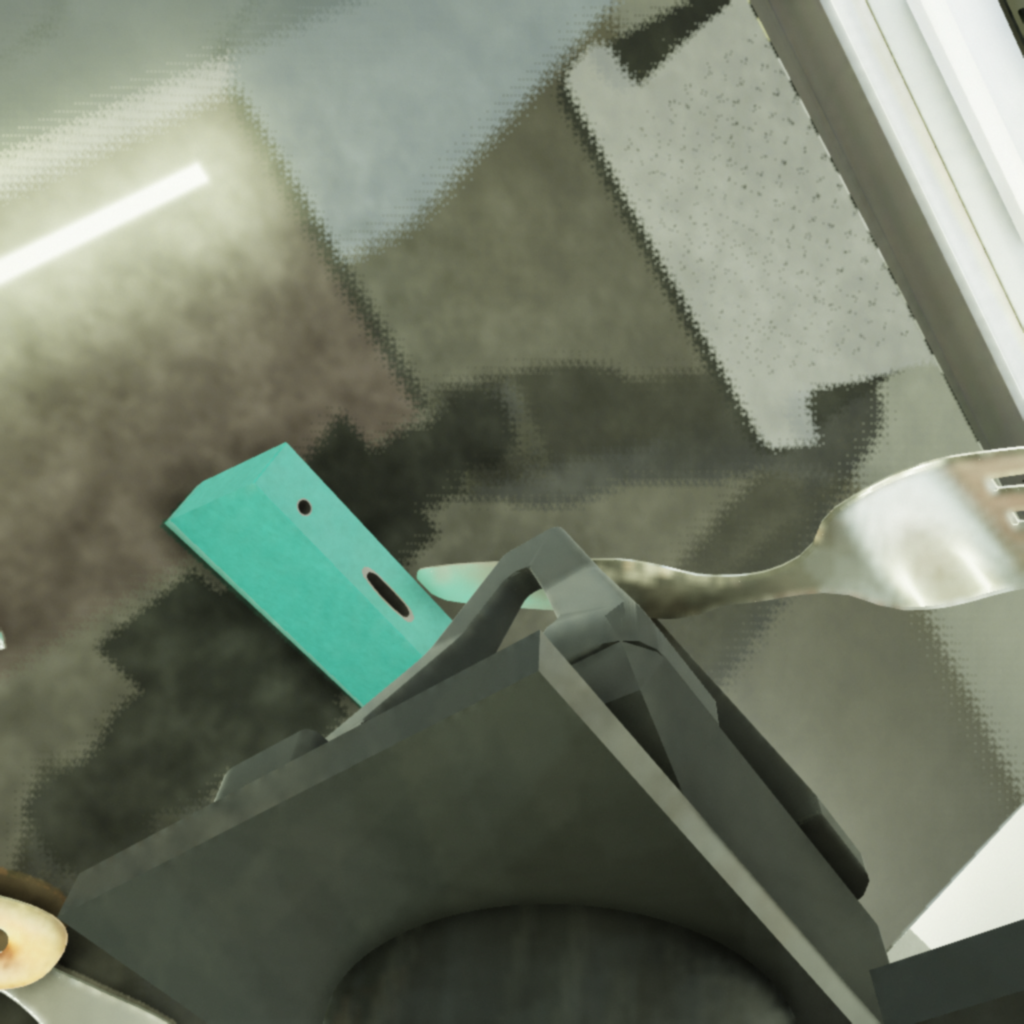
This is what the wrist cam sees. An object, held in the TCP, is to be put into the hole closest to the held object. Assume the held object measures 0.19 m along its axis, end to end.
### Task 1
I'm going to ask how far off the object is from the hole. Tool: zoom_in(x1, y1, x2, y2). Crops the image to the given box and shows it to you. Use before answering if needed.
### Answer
zoom_in(320, 480, 530, 690)
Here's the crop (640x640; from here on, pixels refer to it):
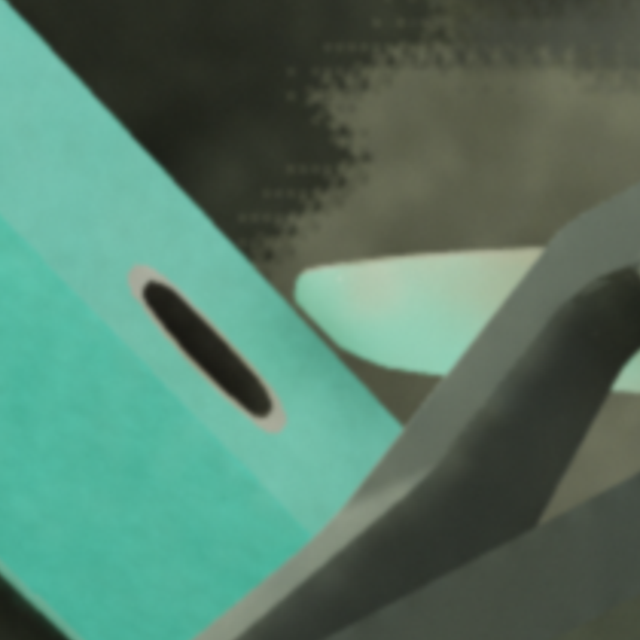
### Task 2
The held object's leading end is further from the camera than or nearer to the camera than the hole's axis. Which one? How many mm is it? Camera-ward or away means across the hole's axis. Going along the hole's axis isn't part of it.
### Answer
10.1 mm further
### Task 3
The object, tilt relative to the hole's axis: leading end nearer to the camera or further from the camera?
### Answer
Further
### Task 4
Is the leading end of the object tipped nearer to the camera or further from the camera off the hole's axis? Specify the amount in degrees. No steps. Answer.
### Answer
14 deg further
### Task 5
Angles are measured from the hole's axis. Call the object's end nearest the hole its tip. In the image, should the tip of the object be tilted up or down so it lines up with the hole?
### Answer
down
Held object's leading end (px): [319, 321]
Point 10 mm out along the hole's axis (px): [290, 328]
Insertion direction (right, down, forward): [-0.73, 0.23, 0.64]
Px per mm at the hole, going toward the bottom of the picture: 12.3
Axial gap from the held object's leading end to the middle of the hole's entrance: 2.9 mm
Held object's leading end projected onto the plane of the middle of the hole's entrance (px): [295, 327]
